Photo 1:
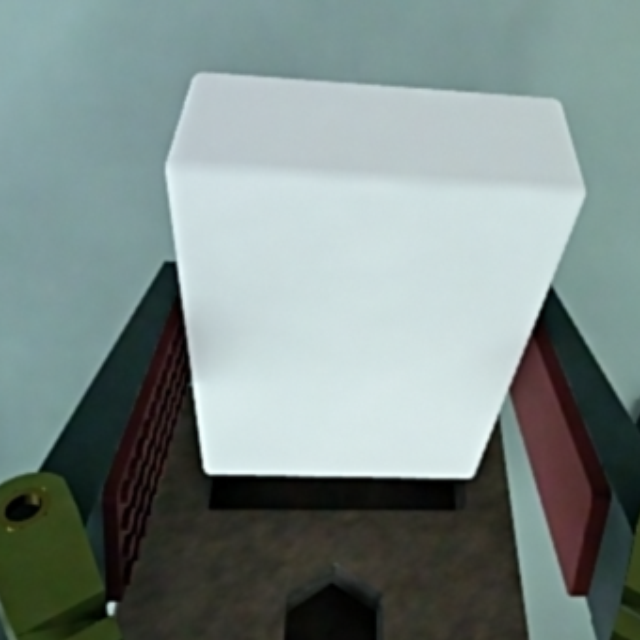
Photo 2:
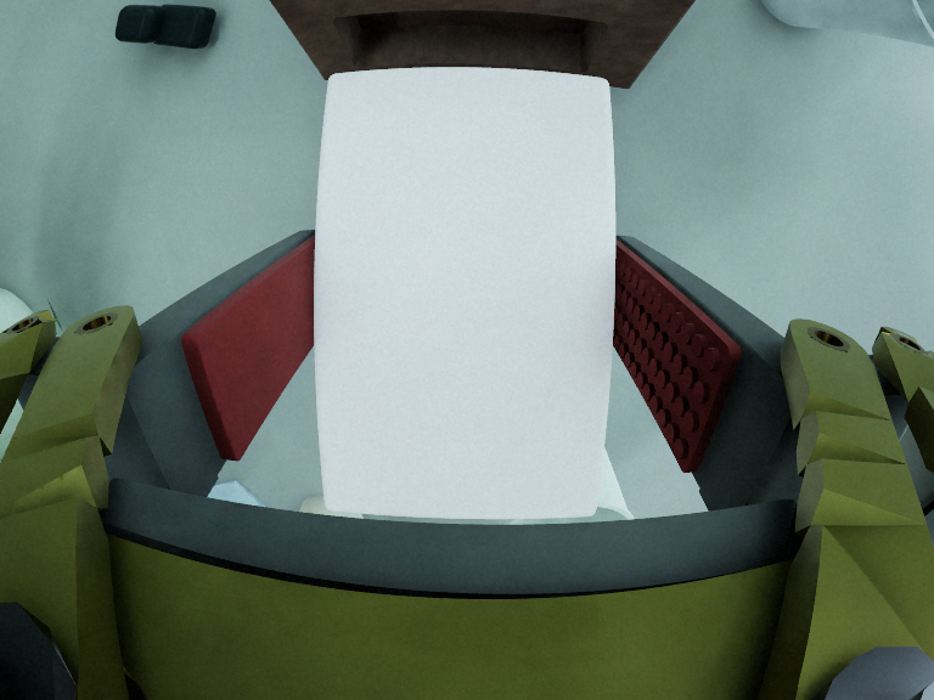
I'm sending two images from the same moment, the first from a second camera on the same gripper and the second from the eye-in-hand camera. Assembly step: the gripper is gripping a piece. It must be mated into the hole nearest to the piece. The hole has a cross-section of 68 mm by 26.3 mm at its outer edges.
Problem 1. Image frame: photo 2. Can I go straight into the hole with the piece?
Yes. It's lined up and straight, so slide it straight in.
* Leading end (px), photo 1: (343,429)
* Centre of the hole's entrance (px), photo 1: (339,457)
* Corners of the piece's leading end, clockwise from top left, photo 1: (220,381), (465,388), (474,480), (203,476)
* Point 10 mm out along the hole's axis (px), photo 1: (342,441)
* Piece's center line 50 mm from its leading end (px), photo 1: (358,318)
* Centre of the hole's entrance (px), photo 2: (470,39)
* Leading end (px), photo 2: (468,87)
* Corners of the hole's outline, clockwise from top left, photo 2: (330,18), (610,23), (585,72), (355,67)
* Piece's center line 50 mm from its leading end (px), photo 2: (464,280)
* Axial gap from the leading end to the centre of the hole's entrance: 15.6 mm
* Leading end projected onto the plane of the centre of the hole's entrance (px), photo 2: (470,40)
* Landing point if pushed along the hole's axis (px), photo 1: (339,456)
